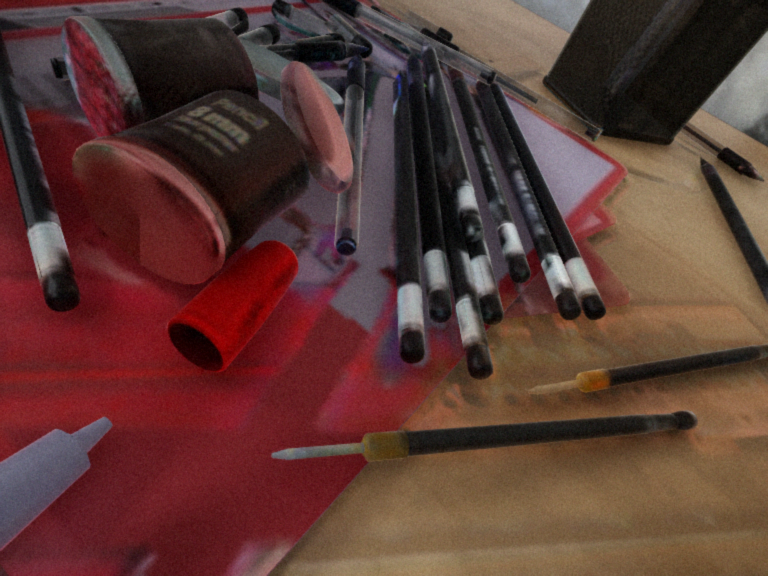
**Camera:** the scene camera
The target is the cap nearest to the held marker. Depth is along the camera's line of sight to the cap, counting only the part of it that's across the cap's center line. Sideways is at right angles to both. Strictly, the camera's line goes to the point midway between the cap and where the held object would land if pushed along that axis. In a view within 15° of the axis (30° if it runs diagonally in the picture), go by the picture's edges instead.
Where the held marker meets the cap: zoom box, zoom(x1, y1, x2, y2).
zoom(0, 200, 290, 490)
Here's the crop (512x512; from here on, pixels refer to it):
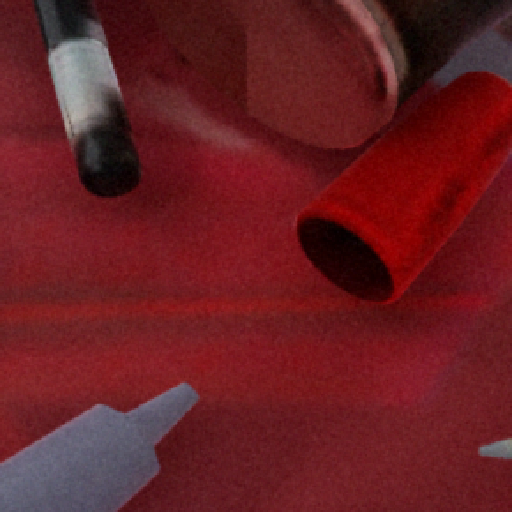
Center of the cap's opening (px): (345, 260)
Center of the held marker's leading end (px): (191, 391)
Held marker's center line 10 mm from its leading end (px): (96, 462)
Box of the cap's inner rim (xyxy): [299, 219, 391, 299]
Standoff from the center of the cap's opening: 22.9 mm
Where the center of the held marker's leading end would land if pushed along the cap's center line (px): (338, 243)

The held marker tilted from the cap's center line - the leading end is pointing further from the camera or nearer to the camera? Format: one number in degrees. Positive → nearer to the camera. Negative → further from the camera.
0

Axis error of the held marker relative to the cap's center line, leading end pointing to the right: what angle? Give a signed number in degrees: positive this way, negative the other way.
9

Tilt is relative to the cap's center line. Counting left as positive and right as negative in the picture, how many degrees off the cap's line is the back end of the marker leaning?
9°

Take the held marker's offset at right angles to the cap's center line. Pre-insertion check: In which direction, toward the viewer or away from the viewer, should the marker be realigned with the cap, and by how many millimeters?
Away from the viewer, 2.3 mm

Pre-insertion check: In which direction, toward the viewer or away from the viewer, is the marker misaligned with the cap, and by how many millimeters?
Toward the viewer, 2.3 mm
